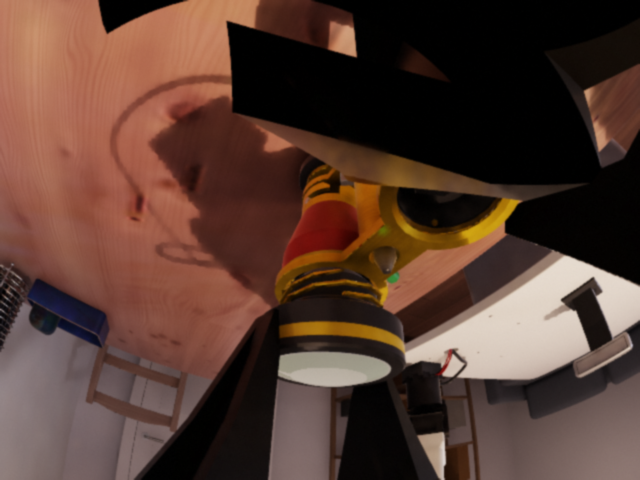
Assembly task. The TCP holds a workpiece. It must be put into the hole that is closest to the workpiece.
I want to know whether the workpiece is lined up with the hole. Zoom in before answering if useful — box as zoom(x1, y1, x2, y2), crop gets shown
zoom(170, 180, 450, 460)
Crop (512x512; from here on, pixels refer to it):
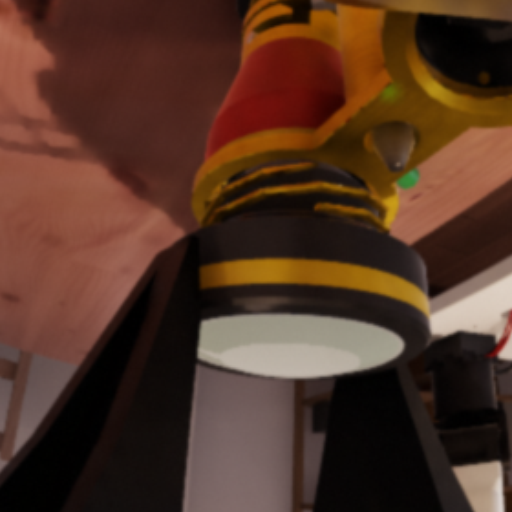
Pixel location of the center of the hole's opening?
[295, 213]
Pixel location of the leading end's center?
[296, 195]
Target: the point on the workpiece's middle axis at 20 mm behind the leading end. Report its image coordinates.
[293, 279]
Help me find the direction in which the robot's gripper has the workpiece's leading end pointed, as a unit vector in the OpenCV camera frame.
[0.05, -0.74, 0.67]
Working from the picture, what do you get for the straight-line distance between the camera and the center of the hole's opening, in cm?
13.8 cm
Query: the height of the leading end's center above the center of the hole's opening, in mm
8 mm
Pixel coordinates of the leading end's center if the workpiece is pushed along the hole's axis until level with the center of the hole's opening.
[296, 165]
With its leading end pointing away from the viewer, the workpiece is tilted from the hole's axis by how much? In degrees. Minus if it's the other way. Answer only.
0
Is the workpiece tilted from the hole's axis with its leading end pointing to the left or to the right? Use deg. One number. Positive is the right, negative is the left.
1
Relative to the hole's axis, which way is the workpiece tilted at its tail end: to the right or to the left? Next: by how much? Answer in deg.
left, 1 deg
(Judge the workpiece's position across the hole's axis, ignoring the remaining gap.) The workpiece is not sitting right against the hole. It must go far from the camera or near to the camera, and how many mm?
Far from the camera, by 21 mm.
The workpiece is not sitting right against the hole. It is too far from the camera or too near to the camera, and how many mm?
Too near to the camera, by 21 mm.
